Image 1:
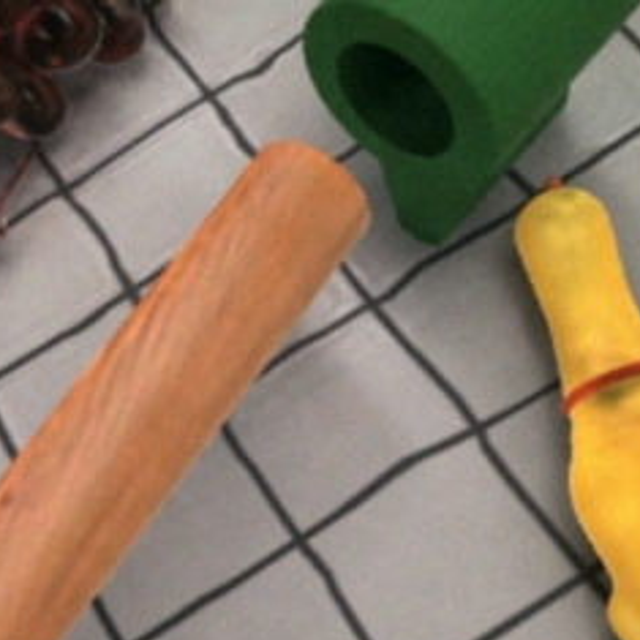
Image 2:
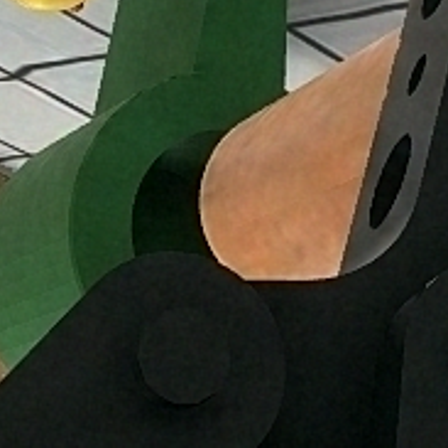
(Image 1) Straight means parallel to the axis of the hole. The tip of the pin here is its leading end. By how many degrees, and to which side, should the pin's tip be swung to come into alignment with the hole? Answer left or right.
5 degrees, right

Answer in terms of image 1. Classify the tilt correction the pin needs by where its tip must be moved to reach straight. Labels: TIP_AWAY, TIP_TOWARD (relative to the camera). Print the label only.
TIP_TOWARD

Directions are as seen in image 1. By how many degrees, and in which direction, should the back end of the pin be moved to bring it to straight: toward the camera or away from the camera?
8°, away from the camera
